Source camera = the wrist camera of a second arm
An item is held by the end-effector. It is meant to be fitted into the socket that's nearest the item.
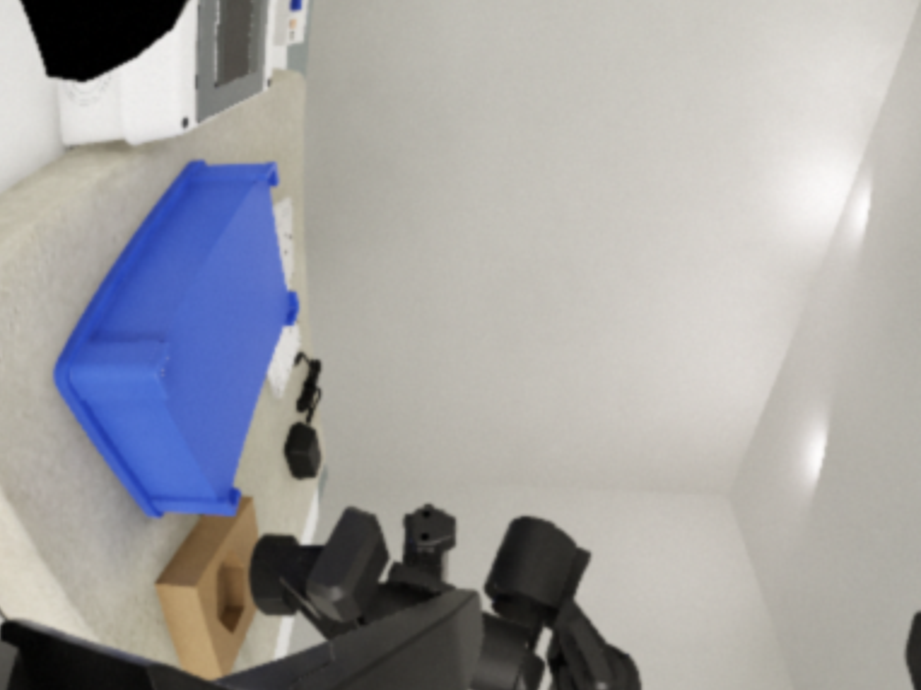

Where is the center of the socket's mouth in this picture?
(231, 591)
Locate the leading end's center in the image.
(260, 574)
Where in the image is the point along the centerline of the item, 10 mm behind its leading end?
(272, 575)
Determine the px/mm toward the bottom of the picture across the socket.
1.4
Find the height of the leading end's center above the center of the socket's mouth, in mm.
22
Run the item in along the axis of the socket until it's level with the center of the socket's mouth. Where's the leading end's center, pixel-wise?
(235, 572)
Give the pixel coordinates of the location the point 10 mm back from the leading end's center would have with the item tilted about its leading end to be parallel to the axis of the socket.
(272, 575)
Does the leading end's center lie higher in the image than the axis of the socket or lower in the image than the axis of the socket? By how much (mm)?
14 mm higher
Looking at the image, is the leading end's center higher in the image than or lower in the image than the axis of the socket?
Higher
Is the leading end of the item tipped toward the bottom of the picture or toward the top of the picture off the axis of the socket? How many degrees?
2° down
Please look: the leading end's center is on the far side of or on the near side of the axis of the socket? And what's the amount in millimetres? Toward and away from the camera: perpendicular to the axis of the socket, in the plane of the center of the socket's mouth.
Can't tell exactly from this view: probably between 2 mm to the near side and 19 mm to the far side. A closer look or another angle would help.
